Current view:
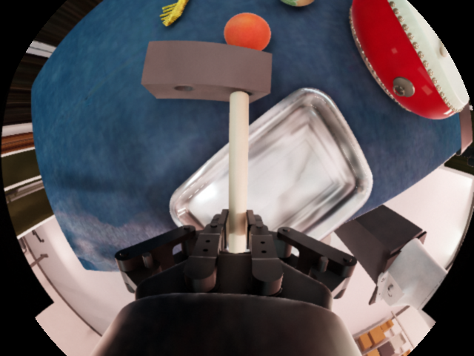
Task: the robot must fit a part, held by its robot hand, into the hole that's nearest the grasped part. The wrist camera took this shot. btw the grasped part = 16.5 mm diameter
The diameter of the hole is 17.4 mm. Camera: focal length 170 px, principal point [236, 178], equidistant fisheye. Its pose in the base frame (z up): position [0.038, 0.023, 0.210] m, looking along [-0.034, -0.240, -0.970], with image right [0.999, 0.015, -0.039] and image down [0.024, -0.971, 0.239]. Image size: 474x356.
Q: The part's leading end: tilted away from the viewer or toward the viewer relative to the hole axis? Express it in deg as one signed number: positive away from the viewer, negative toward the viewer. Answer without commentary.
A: 5

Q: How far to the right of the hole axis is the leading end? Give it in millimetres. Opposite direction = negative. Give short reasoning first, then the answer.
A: Leading end at [239, 93], hole at [243, 93]
Gap along the axis ≈ 2.3 mm
Pushed straight in, it lands at [239, 90]
Its miss has a component of 3.9 px to the left
Scale that way ≈ 1.11 px/mm
Offset = 3.9 / 1.11 = 3.5 mm
Final answer: -3.5

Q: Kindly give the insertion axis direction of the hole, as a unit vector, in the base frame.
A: [0.06, 1.00, 0.00]

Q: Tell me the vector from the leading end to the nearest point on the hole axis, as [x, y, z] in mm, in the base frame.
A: [3.2, -0.2, -9.3]

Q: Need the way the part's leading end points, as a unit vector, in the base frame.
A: [0.00, 1.00, -0.09]

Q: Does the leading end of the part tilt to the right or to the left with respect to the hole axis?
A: left

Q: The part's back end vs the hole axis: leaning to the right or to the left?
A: right
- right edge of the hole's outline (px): [252, 94]
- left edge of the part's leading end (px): [230, 93]
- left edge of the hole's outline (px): [233, 92]
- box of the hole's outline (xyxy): [233, 91, 252, 95]
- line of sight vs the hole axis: 75°
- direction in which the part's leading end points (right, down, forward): [0.01, -0.99, -0.16]
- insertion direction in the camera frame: [0.07, -0.97, -0.24]
